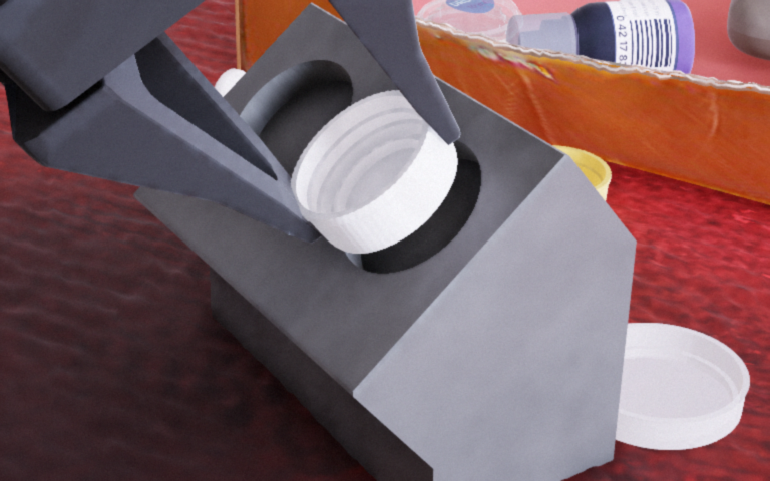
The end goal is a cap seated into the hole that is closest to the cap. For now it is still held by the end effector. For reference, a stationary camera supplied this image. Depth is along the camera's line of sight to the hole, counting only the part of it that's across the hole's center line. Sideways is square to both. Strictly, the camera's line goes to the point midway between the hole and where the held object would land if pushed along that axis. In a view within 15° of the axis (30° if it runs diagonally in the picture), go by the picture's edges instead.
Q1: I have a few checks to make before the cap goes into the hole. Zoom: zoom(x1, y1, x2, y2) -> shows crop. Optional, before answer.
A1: zoom(230, 90, 550, 410)
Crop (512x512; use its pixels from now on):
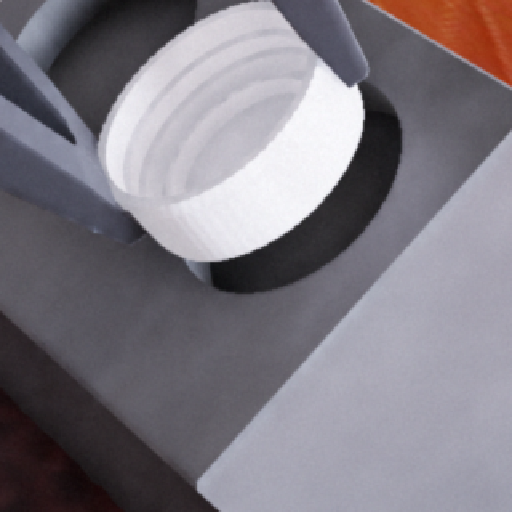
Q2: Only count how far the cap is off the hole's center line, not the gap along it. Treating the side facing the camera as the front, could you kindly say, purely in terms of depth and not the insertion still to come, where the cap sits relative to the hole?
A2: Behind it
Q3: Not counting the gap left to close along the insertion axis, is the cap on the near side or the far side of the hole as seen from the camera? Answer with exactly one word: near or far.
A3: far
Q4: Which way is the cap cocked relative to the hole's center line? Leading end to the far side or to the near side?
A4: Near side
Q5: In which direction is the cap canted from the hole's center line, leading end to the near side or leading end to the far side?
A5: Near side
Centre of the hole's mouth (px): (287, 182)
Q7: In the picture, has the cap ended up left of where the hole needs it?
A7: Yes
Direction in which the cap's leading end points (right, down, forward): [0.55, 0.61, 0.58]
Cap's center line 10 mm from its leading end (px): (220, 119)
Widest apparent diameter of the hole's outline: 262 px
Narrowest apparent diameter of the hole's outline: 171 px
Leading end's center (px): (262, 167)
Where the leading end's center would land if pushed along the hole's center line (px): (273, 179)
